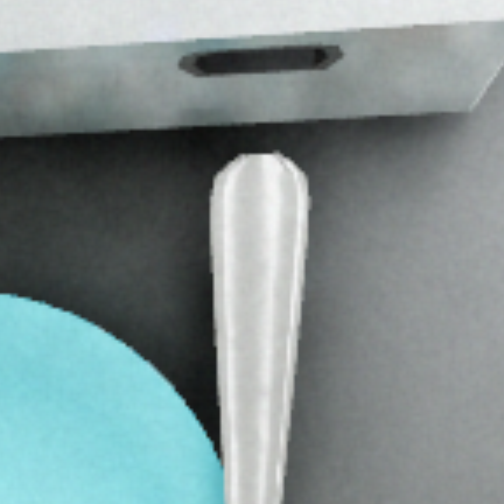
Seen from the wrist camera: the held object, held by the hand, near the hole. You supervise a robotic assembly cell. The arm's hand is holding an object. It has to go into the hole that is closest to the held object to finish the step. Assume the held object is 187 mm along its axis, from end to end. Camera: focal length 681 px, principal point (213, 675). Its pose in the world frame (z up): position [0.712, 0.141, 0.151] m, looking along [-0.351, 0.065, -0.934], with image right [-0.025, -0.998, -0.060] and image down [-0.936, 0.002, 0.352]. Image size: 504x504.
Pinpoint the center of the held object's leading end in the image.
(260, 154)

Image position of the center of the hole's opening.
(260, 60)

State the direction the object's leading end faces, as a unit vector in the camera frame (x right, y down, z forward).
[0.00, -0.93, -0.38]

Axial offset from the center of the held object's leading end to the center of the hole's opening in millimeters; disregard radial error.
10.6 mm

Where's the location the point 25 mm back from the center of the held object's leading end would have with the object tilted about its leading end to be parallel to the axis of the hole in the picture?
(260, 329)

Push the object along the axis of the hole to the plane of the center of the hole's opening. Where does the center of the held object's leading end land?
(260, 71)

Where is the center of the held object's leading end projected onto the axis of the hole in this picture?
(260, 146)

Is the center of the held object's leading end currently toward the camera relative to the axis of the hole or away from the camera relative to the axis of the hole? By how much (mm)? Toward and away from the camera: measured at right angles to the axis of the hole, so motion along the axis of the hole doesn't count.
Away, 3.3 mm

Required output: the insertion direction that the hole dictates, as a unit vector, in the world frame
[1.00, 0.00, 0.00]

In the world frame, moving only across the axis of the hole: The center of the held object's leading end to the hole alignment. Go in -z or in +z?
+z

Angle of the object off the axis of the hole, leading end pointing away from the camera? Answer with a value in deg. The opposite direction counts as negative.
-1

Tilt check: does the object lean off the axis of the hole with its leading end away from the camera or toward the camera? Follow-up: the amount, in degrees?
Toward, 1°

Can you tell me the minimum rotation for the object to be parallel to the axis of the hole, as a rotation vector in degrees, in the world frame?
[0, 1, 1]

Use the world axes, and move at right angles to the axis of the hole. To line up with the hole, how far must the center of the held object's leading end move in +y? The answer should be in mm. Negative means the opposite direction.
0.1

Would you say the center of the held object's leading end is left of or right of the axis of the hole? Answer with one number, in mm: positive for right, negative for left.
0.1

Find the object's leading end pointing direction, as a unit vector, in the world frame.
[1.00, -0.02, 0.03]
